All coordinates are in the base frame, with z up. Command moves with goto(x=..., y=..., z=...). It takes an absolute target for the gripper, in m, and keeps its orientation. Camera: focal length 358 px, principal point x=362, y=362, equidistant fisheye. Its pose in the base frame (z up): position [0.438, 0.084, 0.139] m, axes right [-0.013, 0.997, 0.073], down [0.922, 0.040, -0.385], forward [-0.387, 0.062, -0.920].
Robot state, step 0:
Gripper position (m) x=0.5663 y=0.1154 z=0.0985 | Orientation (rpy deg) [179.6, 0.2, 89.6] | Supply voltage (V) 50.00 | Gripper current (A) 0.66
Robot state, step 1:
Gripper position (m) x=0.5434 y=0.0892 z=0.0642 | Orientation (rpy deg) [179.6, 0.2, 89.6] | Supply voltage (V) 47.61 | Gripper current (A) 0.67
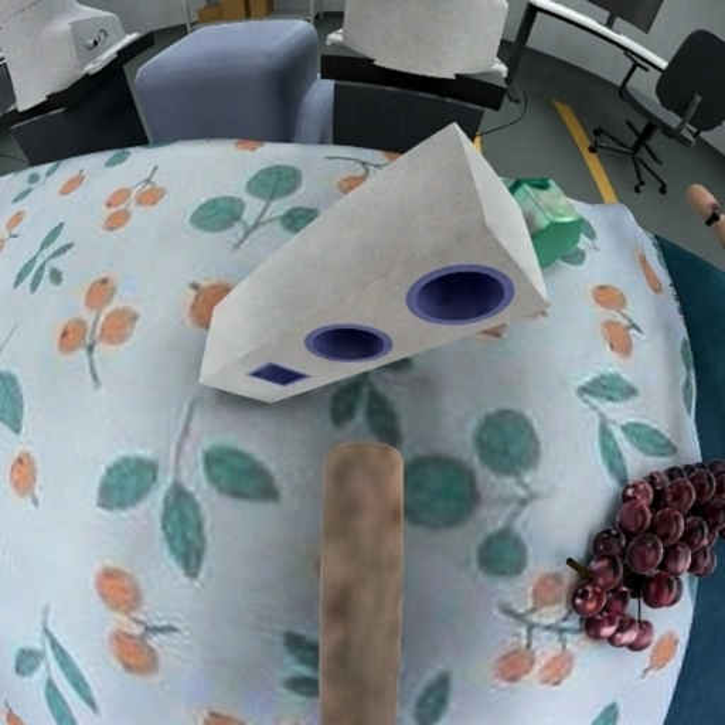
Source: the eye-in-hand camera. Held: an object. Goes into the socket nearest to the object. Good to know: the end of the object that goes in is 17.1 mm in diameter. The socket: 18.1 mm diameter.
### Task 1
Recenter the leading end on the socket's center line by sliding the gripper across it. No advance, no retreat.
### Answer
goto(x=0.5434, y=0.0851, z=0.0607)

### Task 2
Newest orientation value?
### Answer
[179.6, 0.2, 89.6]

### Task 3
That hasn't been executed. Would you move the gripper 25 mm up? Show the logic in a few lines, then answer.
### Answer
Now at x=0.5434 y=0.0892 z=0.0642
Move by x=0.0000 y=0.0000 z=0.0250
x: 0.5434 + 0.0000 = 0.5434
y: 0.0892 + 0.0000 = 0.0892
z: 0.0642 + 0.0250 = 0.0892
=> goto(x=0.5434, y=0.0892, z=0.0892)
